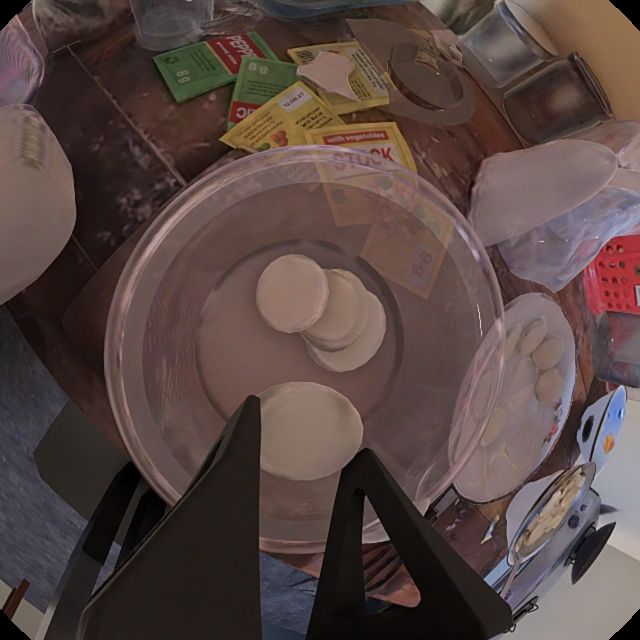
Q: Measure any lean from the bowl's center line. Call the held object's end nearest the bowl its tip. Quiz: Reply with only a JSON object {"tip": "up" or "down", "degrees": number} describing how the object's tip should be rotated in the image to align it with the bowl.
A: {"tip": "down", "degrees": 2}

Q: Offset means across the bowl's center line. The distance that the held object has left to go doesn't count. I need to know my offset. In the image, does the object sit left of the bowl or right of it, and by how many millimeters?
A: Left of it, 19.1 mm

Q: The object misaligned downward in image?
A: Yes

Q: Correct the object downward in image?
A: No

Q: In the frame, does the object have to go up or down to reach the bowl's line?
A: It has to go up in the frame.
